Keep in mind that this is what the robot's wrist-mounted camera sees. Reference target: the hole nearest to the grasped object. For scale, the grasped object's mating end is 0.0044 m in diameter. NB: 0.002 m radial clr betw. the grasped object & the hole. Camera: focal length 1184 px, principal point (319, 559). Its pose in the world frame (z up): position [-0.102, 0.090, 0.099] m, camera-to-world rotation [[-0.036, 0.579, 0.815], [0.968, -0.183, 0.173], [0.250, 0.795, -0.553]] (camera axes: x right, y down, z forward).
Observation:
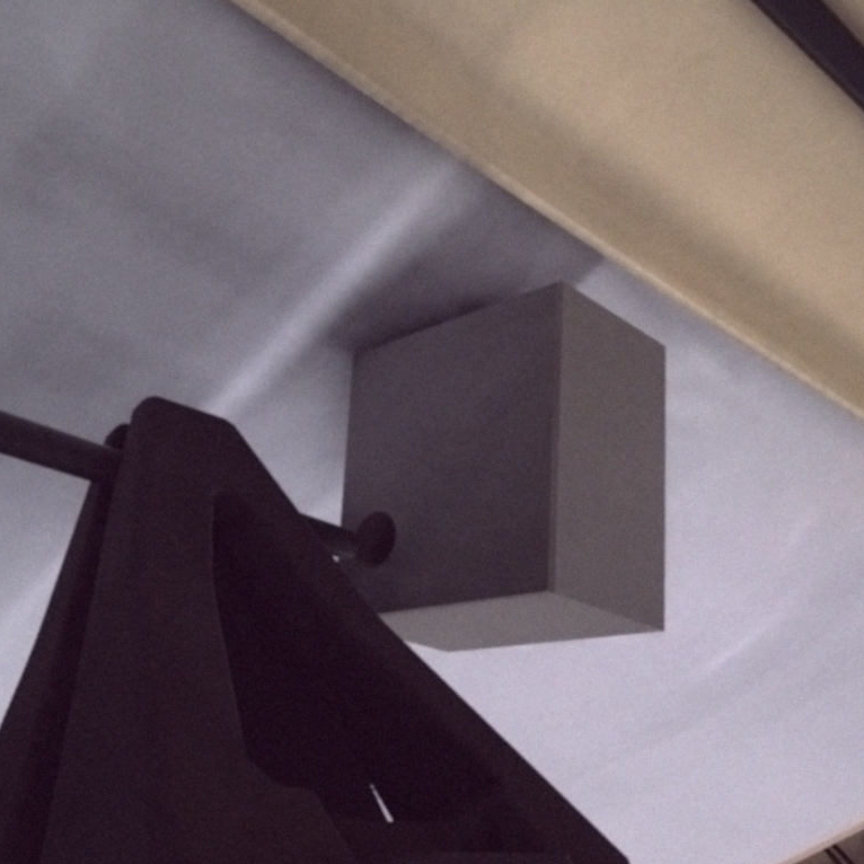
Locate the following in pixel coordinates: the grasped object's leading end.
(351, 545)
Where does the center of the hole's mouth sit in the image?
(374, 540)
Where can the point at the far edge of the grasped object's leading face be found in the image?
(341, 542)
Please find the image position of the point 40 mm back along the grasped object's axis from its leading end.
(119, 470)
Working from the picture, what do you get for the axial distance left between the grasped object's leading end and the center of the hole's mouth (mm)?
2.5 mm
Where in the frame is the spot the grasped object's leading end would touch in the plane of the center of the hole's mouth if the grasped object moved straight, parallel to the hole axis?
(363, 549)
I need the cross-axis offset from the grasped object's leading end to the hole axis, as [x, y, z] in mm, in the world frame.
[-1.9, 1.5, -0.1]
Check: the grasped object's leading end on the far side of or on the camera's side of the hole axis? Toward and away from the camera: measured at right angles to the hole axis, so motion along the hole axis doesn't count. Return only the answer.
Far side
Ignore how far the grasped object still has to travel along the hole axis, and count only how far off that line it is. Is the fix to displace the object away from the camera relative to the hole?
No
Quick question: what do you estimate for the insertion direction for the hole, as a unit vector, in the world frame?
[0.63, 0.77, 0.00]
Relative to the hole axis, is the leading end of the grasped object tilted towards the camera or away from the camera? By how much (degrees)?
Away, 1°
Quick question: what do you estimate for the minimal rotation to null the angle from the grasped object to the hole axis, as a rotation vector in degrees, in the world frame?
[0, 0, 0]
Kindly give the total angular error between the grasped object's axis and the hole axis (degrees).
1°
